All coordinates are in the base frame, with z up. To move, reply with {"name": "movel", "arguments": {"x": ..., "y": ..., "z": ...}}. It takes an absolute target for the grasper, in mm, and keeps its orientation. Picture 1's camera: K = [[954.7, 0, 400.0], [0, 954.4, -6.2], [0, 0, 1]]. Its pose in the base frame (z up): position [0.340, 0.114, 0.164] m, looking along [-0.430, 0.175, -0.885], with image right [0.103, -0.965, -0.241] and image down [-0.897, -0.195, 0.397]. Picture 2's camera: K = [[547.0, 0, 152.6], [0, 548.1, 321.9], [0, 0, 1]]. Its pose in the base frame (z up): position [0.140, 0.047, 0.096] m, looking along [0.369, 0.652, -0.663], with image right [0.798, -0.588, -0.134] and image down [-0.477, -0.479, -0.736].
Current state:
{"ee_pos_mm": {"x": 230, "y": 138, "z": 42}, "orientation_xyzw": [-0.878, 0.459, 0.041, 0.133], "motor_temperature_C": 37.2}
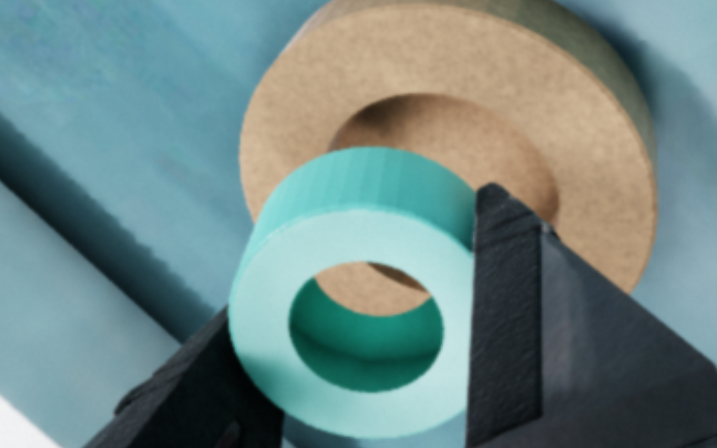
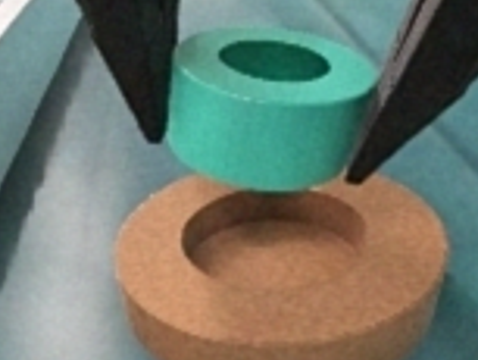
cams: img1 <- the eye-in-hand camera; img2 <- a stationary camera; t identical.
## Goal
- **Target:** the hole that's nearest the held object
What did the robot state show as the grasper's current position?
{"x": 230, "y": 138, "z": 42}
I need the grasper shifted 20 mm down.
{"name": "movel", "arguments": {"x": 230, "y": 138, "z": 22}}
